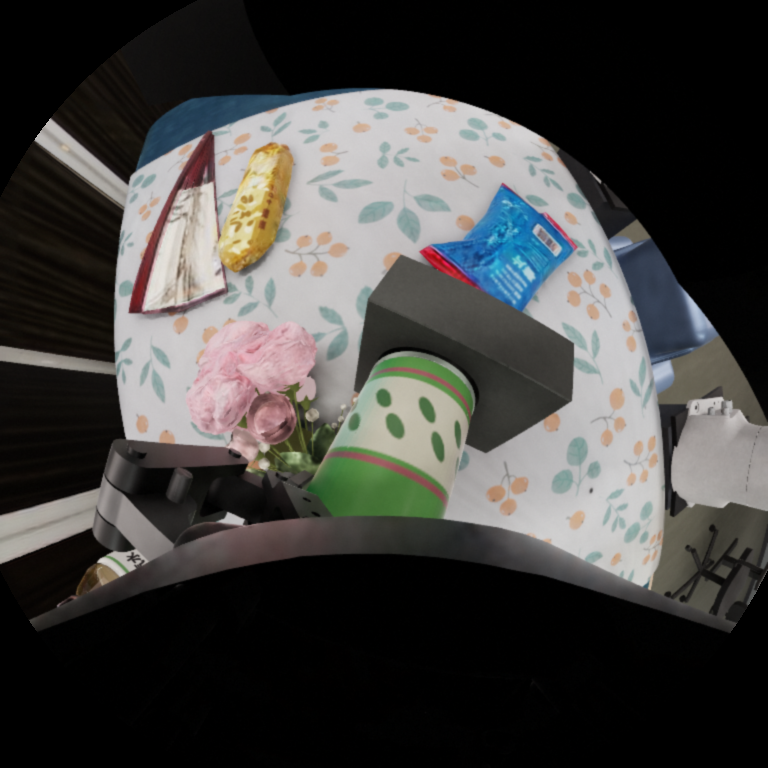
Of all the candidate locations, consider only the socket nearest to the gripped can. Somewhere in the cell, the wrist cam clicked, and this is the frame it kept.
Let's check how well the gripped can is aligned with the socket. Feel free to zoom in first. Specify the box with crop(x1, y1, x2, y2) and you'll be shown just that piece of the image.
crop(240, 230, 540, 530)
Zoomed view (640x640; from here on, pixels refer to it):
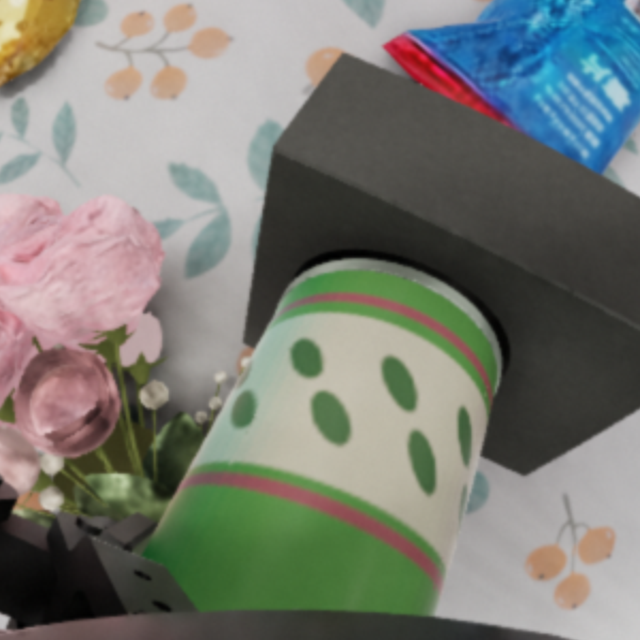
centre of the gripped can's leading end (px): (386, 349)
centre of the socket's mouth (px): (397, 331)
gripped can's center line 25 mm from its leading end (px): (359, 418)
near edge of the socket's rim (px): (425, 264)
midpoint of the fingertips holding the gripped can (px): (267, 621)
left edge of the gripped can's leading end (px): (279, 306)
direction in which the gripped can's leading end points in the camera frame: [0.36, -0.70, 0.61]
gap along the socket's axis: 10.3 mm
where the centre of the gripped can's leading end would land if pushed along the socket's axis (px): (398, 321)
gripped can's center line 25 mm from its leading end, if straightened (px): (354, 423)
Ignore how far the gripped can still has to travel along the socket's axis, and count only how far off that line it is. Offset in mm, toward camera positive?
5.6 mm
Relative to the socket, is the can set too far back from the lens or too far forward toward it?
Too far forward toward the lens, 5.6 mm.
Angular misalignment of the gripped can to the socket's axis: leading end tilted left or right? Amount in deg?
1.9 degrees left
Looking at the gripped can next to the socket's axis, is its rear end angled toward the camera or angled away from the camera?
toward
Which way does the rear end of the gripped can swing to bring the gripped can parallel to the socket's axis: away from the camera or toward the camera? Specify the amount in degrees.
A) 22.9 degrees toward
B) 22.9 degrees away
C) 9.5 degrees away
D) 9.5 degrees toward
C
